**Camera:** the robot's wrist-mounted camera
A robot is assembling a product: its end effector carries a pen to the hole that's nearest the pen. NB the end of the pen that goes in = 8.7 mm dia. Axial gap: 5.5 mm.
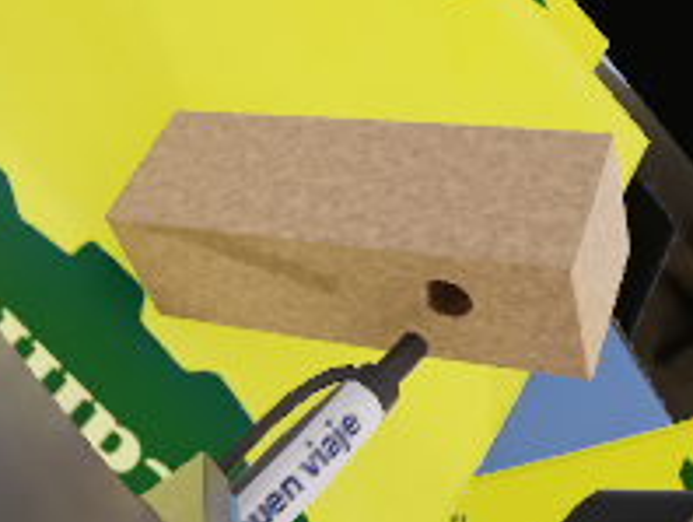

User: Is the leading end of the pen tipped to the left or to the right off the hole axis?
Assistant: Right
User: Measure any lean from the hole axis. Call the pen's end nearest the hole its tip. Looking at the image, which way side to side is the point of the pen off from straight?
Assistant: Right
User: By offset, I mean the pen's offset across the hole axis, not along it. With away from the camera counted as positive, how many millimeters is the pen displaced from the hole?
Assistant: 7.3 mm
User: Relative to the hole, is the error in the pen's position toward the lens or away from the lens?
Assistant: Away from the lens
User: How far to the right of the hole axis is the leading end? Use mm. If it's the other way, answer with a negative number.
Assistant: -1.6
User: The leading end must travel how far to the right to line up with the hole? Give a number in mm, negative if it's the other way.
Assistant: +1.6
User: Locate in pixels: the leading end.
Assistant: [416, 343]
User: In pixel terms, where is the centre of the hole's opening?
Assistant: [445, 298]
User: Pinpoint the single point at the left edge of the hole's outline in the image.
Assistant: [419, 288]
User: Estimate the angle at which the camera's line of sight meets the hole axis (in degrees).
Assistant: 54.8
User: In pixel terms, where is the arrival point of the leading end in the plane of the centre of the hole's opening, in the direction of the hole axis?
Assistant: [427, 318]
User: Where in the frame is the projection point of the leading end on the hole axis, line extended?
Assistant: [435, 324]
